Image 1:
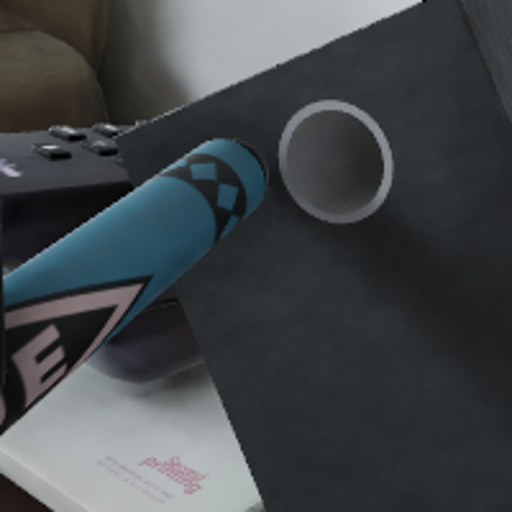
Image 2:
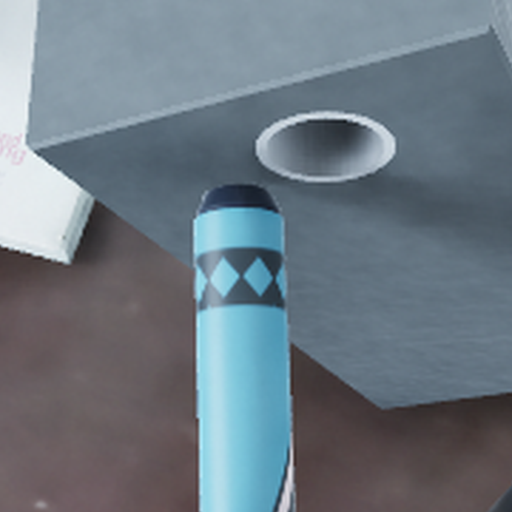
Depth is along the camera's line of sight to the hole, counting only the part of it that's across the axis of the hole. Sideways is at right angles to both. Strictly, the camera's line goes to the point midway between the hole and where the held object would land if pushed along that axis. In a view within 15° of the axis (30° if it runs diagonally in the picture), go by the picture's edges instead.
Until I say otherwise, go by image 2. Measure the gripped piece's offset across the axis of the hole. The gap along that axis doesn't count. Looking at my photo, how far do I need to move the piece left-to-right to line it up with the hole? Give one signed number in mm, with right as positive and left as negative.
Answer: +8.0 mm
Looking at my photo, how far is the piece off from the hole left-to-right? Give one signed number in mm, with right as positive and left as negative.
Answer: -8.0 mm
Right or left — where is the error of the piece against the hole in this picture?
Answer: Left
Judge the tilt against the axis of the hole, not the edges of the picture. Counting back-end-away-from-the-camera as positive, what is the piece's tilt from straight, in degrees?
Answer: 9 degrees
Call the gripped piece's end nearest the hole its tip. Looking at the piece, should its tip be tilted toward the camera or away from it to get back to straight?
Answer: away
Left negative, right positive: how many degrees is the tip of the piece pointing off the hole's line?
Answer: -2°
